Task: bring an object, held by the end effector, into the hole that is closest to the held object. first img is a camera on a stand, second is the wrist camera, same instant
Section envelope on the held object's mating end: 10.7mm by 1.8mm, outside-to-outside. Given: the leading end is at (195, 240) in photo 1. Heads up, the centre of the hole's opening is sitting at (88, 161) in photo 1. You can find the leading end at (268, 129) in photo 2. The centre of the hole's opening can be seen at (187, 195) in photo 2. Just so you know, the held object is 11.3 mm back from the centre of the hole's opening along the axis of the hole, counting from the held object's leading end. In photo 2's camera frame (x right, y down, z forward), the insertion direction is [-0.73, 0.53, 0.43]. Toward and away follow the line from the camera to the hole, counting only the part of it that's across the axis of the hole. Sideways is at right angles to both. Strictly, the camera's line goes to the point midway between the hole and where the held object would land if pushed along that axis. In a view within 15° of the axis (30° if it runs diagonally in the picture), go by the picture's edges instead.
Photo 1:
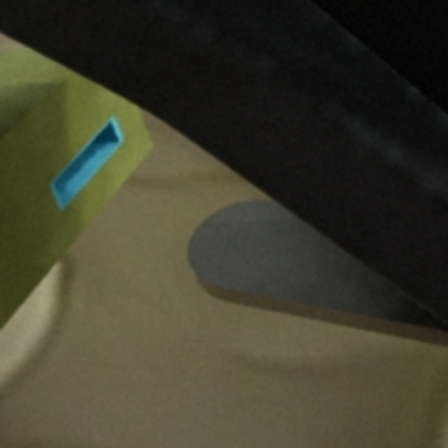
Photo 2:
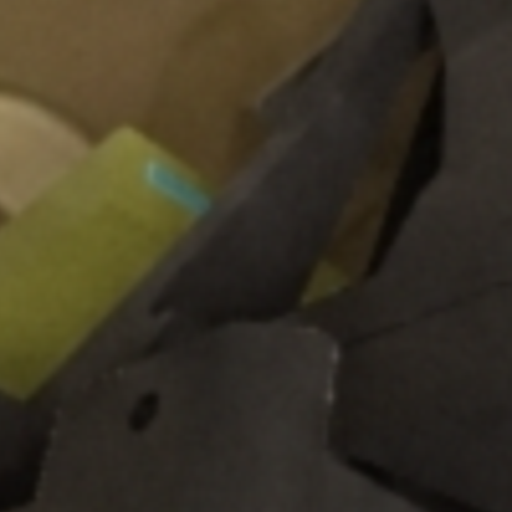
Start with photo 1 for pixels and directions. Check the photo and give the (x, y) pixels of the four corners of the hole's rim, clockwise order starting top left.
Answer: (111, 120), (119, 142), (63, 205), (53, 182)
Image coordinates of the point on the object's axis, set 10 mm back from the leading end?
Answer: (300, 257)
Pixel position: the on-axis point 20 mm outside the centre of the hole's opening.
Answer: (276, 152)
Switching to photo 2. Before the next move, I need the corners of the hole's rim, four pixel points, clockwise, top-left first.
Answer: (153, 165), (221, 210), (219, 224), (151, 179)
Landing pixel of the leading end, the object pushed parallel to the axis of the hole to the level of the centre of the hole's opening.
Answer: (211, 173)
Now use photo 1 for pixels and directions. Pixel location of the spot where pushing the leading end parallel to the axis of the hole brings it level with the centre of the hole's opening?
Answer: (95, 238)
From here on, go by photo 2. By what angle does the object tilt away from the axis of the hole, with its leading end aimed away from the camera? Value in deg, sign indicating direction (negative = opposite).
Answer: -7
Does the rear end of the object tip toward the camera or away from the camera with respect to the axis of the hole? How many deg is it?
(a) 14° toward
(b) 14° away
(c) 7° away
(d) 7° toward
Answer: c
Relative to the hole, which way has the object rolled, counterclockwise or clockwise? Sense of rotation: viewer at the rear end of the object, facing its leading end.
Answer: Counterclockwise
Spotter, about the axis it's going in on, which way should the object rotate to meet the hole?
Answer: Clockwise
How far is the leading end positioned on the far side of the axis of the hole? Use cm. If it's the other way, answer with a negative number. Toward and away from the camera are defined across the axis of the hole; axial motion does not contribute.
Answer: 0.77
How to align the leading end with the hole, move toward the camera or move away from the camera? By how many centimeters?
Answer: 0.77 cm toward
